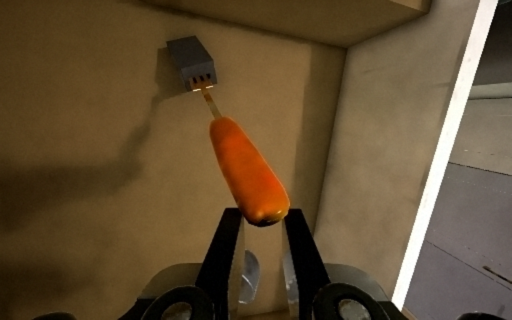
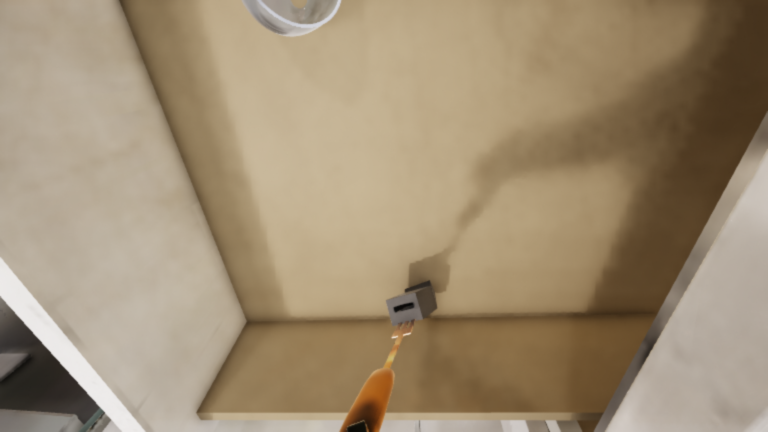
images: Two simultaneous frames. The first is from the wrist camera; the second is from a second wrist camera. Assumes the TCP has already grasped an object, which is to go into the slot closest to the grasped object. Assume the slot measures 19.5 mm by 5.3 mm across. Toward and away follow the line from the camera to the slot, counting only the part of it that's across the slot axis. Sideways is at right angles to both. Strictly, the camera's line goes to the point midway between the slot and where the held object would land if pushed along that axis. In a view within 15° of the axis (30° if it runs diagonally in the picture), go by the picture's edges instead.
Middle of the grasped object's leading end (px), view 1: (197, 76)
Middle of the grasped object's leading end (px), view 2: (407, 321)
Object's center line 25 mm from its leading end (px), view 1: (202, 86)
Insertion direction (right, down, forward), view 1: [-0.46, -0.73, 0.51]
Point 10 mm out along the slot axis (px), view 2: (399, 309)

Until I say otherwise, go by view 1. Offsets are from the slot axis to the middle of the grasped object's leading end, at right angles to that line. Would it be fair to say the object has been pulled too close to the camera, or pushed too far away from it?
pulled

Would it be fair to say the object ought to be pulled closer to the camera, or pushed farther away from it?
pushed
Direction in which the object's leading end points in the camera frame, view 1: [-0.38, -0.60, 0.70]
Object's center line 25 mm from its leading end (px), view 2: (401, 335)
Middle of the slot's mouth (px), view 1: (200, 78)

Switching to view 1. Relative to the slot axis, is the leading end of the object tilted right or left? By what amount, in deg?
0 degrees

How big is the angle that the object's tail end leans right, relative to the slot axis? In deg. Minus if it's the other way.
0
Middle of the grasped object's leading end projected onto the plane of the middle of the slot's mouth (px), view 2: (411, 318)

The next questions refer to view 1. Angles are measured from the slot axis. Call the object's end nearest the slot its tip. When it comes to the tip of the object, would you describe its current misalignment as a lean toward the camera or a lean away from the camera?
Away

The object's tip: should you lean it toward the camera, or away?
toward
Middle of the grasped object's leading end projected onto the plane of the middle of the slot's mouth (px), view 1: (192, 69)
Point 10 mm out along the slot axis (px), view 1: (203, 84)
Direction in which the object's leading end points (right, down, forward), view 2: [0.26, -0.08, 0.96]
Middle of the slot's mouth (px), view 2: (403, 307)
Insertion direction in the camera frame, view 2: [0.39, 0.11, 0.91]

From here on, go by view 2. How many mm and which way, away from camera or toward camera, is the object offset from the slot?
1.7 mm toward the camera.

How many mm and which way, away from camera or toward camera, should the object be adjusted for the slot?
1.7 mm away from the camera.
